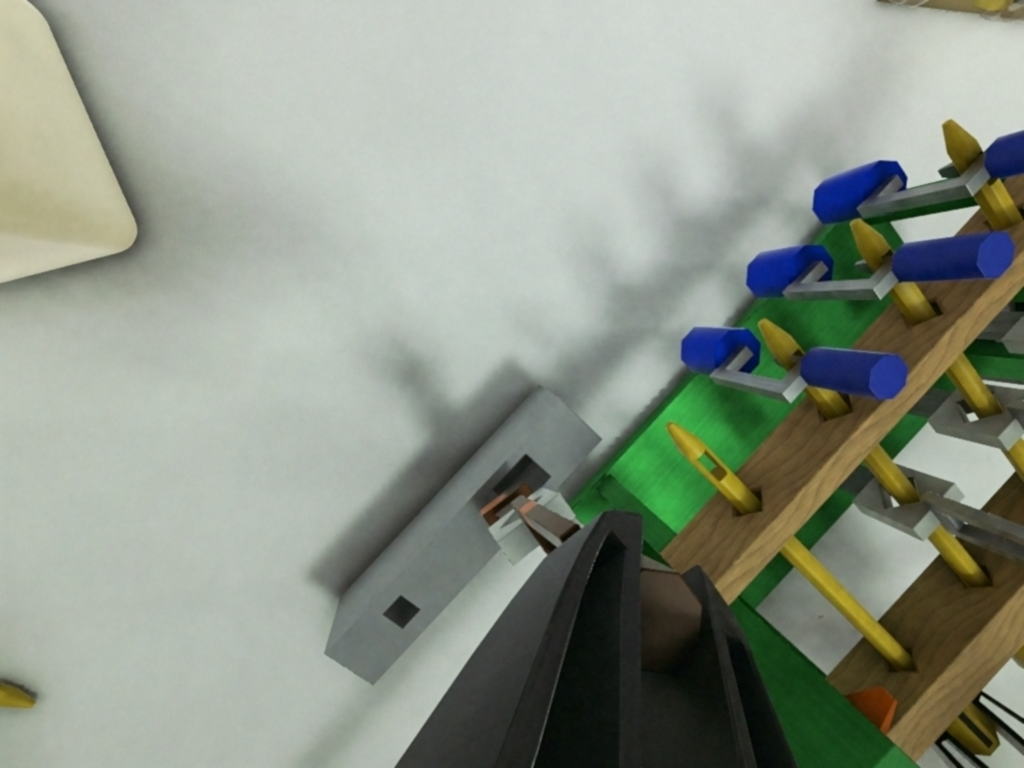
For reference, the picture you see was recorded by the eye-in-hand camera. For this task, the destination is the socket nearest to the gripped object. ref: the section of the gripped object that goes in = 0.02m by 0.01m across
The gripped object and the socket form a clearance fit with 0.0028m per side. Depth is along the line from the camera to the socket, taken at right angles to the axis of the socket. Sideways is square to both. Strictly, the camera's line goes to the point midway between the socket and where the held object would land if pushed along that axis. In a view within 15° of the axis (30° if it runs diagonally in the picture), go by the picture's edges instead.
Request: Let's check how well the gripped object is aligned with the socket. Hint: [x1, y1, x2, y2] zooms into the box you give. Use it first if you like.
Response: [350, 400, 630, 680]
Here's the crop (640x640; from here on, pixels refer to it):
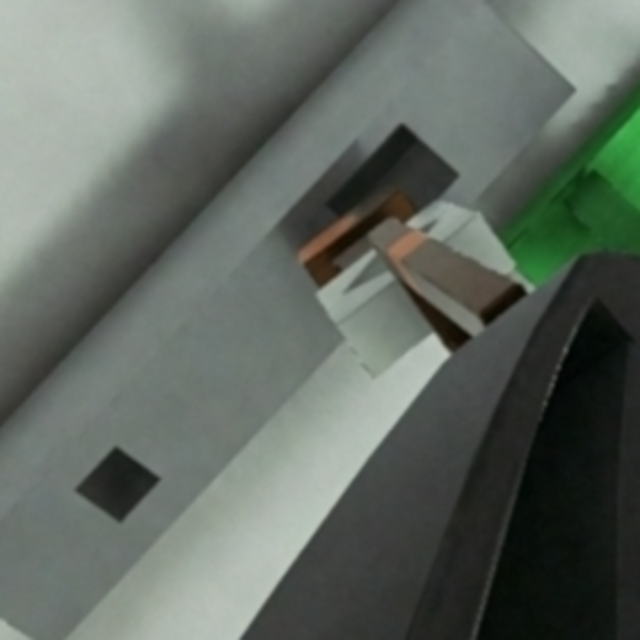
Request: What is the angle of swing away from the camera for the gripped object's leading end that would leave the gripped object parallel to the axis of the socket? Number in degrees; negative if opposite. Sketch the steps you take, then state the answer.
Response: If it were straight, the gripped object would be seen about 26° from end-on
It's seen about 10° from end-on
Its back end leans 26 - 10 = 16° towards the camera, so its leading end points away from the camera
So: -16
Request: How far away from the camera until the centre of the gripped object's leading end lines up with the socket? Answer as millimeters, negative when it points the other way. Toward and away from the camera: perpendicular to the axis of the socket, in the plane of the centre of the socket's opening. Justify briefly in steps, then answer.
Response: Leading end at (357, 241), socket at (383, 200)
Gap along the axis ≈ 6.8 mm
Pushed straight in, it lands at (351, 225)
Its miss has a component of 8.6 px away from the camera
Scale that way ≈ 5.1 px/mm
Offset = 8.6 / 5.1 = 1.7 mm
So: -1.7
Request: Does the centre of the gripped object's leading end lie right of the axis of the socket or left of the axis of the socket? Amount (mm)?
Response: 7.3 mm left
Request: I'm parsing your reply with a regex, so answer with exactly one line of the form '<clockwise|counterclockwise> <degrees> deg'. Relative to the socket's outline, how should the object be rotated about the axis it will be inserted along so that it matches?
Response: counterclockwise 13 deg
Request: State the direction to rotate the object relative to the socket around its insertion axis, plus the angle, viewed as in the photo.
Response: counterclockwise, 13°
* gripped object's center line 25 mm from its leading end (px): (380, 259)
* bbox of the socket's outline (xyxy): [304, 121, 460, 277]
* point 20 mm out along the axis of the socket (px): (407, 246)
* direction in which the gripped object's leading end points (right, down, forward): [-0.15, 0.15, 0.98]
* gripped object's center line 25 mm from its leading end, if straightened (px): (385, 309)
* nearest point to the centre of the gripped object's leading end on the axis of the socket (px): (391, 214)
